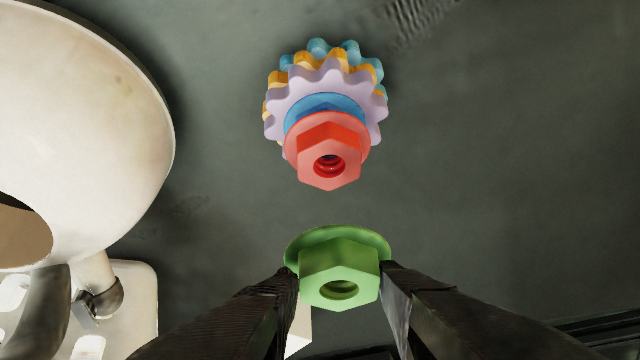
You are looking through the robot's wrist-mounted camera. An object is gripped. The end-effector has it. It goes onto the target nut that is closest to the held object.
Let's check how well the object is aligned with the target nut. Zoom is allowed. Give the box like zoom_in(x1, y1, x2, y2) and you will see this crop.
zoom_in(230, 110, 450, 330)
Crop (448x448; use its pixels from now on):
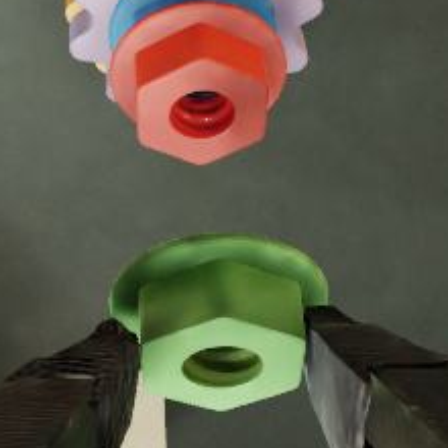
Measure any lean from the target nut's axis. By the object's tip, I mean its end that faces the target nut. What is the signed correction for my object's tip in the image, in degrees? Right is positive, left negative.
-2°
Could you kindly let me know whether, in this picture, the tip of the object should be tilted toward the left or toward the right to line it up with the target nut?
The tip should be tilted toward the left.
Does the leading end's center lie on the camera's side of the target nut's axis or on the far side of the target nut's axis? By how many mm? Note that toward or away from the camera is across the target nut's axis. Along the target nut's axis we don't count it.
Far side, 2 mm
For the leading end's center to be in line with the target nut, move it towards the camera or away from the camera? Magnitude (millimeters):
Towards, 2 mm
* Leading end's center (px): (218, 295)
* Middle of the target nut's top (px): (202, 116)
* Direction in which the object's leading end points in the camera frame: [-0.02, -0.73, 0.68]
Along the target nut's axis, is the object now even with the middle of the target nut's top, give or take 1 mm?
No
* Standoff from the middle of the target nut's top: 39 mm
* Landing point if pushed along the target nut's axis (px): (202, 123)
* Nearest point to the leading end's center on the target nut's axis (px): (218, 288)
